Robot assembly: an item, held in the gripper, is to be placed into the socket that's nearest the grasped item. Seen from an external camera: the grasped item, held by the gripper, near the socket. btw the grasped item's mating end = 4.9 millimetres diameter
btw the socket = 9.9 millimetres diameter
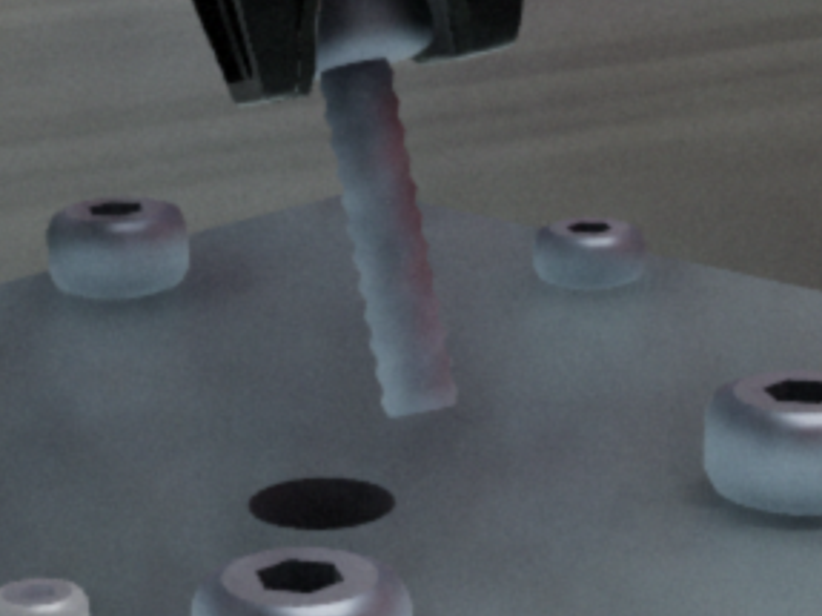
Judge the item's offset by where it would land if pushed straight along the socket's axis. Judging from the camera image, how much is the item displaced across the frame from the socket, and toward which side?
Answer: 7 mm toward the right
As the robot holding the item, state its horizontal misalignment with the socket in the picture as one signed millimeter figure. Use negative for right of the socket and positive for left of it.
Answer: -7 mm
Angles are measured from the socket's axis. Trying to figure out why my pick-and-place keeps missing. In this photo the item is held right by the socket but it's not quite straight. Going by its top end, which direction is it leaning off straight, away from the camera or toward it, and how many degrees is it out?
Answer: Away from the camera, 17°
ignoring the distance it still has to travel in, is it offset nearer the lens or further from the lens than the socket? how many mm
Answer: nearer the lens, 4 mm
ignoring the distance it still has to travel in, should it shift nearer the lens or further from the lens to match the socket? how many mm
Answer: further from the lens, 4 mm
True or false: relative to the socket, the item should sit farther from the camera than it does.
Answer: True
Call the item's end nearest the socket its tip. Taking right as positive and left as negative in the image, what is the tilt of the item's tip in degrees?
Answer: 10°
